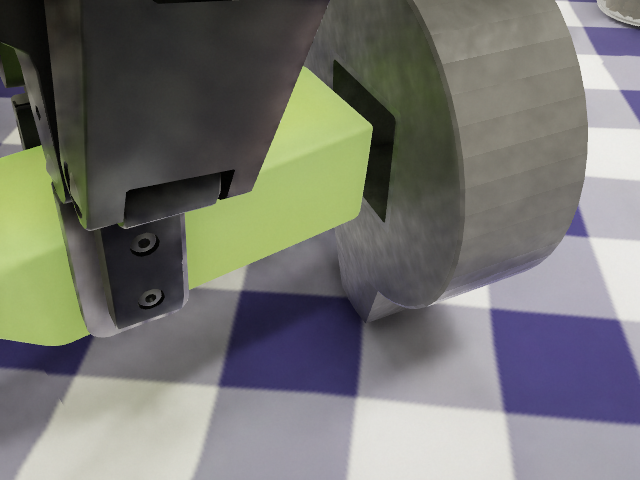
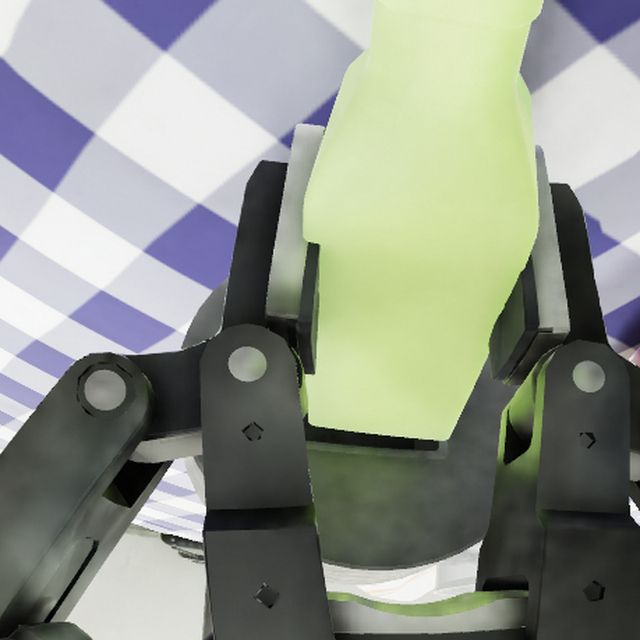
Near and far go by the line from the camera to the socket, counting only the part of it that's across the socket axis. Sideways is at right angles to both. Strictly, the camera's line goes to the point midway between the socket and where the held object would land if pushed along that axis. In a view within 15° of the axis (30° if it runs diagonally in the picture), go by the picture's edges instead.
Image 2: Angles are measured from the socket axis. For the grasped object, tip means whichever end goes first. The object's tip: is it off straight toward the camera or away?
Away, by 4°.
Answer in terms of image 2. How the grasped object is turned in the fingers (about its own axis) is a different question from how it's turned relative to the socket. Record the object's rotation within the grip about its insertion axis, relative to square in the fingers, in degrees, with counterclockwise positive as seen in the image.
-5°
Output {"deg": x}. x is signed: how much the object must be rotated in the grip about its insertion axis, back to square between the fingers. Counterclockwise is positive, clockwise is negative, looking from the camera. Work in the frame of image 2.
{"deg": 5}
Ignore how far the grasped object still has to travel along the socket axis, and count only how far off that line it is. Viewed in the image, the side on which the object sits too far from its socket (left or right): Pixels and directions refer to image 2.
Right
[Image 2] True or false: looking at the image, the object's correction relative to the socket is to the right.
False
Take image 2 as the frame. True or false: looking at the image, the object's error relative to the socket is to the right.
True
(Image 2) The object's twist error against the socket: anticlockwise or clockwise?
The twist error is clockwise.
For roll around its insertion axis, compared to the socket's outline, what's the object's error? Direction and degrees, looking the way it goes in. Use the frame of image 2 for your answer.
Clockwise 6°
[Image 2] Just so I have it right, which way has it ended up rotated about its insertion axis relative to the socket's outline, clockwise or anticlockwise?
Clockwise
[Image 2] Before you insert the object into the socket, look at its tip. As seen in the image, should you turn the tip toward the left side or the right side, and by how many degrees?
The left side, 8 degrees
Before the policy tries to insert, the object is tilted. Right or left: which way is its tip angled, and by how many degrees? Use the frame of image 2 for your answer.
Right, 8 degrees
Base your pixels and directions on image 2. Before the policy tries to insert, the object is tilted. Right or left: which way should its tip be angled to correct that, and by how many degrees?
Left, 8 degrees
